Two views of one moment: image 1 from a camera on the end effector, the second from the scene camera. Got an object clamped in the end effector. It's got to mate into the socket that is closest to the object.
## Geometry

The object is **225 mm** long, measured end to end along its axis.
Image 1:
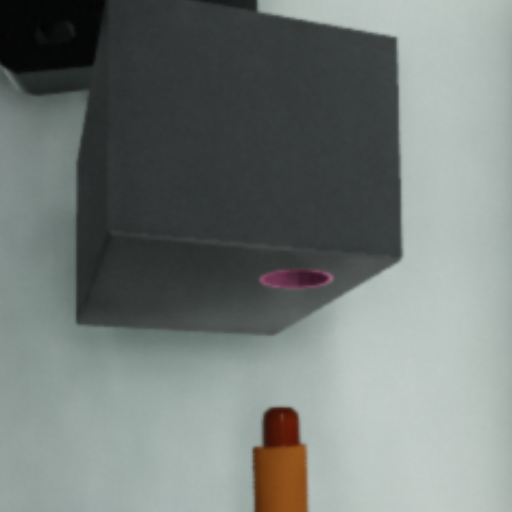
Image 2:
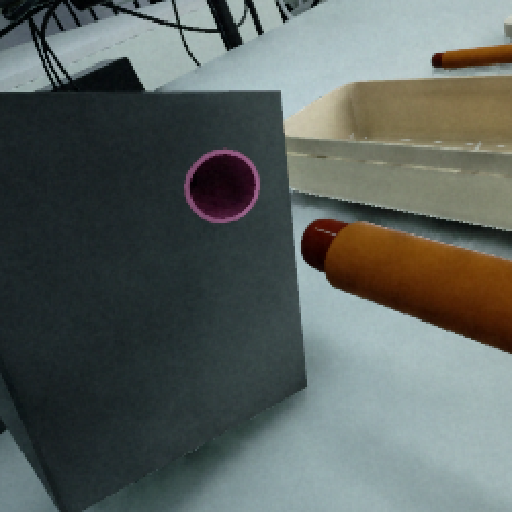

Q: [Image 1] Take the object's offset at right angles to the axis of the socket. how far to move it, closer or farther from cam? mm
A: closer, 4 mm

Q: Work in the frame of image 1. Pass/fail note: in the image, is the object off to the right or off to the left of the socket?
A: Off to the left

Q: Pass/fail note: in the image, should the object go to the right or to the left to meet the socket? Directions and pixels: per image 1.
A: To the right

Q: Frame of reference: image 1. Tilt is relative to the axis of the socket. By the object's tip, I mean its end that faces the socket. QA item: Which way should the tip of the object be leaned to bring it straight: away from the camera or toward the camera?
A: The tip should be leaned 3° away from the camera.
